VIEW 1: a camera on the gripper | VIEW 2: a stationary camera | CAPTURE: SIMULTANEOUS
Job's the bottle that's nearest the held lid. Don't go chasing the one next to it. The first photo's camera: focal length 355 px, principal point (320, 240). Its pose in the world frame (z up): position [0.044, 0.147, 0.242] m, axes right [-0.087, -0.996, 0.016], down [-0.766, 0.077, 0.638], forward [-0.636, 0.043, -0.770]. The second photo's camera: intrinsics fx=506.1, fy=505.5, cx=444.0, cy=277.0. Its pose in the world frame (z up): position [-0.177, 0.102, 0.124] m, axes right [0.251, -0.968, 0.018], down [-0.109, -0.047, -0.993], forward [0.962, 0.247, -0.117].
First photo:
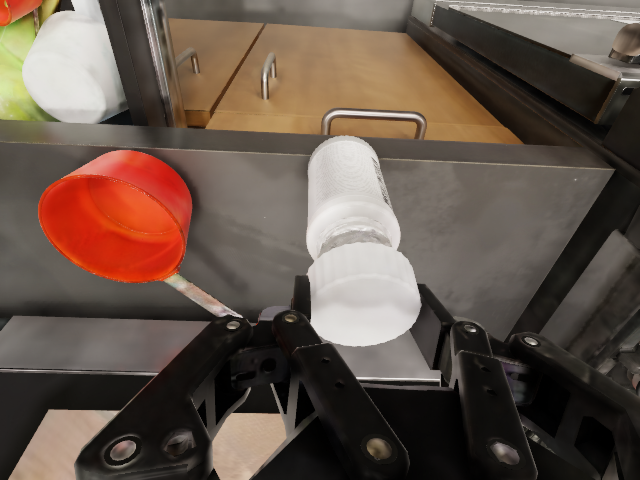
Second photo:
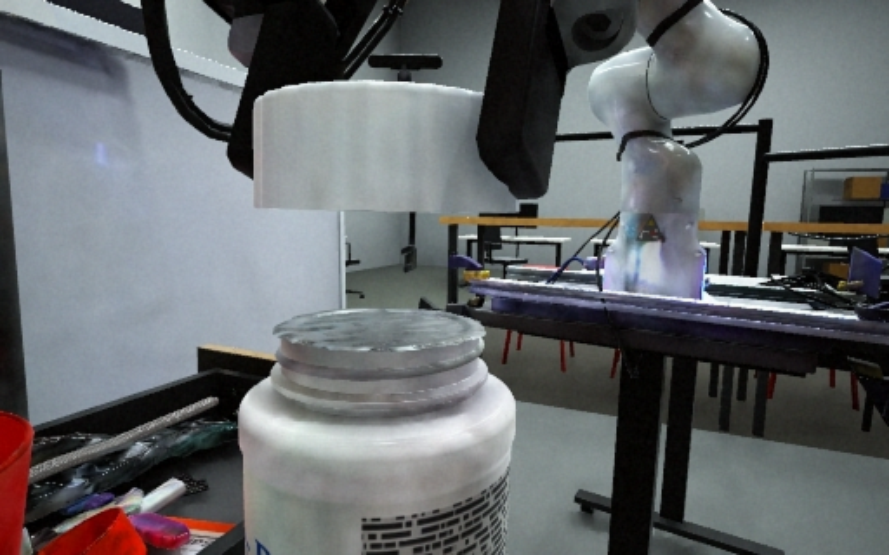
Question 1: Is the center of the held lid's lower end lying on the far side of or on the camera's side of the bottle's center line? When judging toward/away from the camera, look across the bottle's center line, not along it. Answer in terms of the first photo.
camera's side
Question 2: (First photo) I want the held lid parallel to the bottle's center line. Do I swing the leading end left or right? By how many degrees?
0°
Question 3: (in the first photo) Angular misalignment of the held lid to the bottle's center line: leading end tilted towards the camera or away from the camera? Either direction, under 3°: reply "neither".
neither
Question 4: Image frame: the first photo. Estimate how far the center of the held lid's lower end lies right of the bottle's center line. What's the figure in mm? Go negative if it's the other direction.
0
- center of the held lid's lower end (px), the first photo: (358, 282)
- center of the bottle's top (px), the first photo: (355, 258)
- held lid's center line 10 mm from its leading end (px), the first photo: (361, 298)
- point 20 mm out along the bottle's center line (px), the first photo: (359, 286)
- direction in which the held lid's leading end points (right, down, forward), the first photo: [-0.02, -0.66, 0.75]
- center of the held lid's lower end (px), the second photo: (390, 209)
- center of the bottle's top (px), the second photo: (382, 322)
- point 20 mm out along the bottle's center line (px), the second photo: (382, 219)
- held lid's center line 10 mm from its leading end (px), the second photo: (390, 158)
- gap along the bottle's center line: 22 mm
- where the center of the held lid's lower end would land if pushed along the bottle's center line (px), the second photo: (389, 317)
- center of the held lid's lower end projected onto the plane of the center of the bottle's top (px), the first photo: (354, 251)
